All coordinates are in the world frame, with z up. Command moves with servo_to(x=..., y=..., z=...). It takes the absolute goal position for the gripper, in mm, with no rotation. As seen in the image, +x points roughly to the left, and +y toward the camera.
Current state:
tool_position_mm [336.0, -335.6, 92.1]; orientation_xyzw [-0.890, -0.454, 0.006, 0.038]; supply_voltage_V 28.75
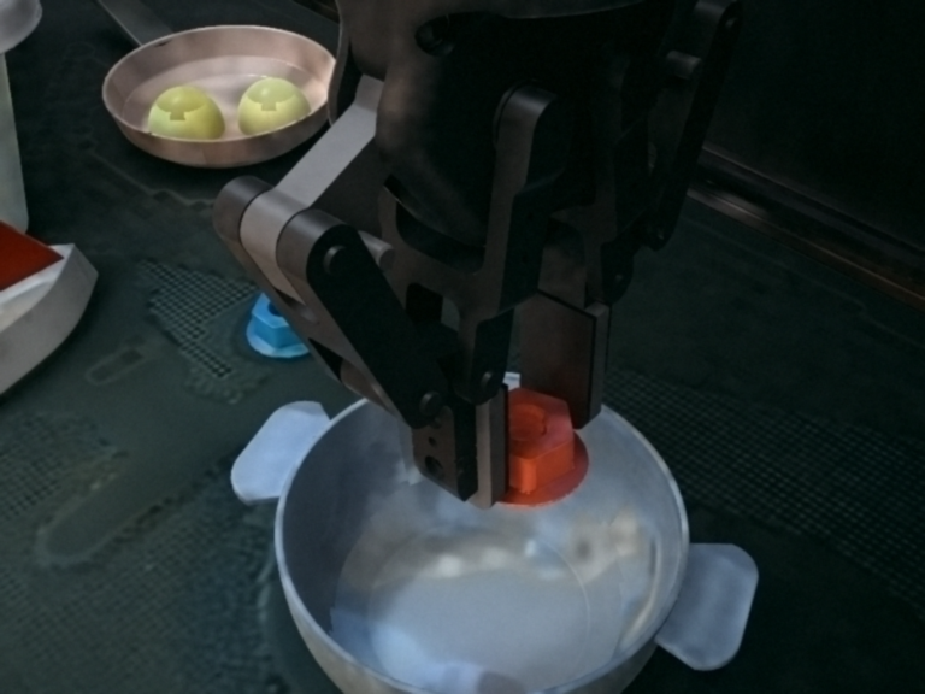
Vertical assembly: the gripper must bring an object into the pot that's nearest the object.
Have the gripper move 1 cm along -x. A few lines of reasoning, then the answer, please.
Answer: Now at [336.0, -335.6, 92.1]
Move by [-10.0, 0.0, 0.0]
x: 336.0 - 10.0 = 326.0
y: -335.6 + 0.0 = -335.6
z: 92.1 + 0.0 = 92.1
Answer: servo_to(x=326.0, y=-335.6, z=92.1)
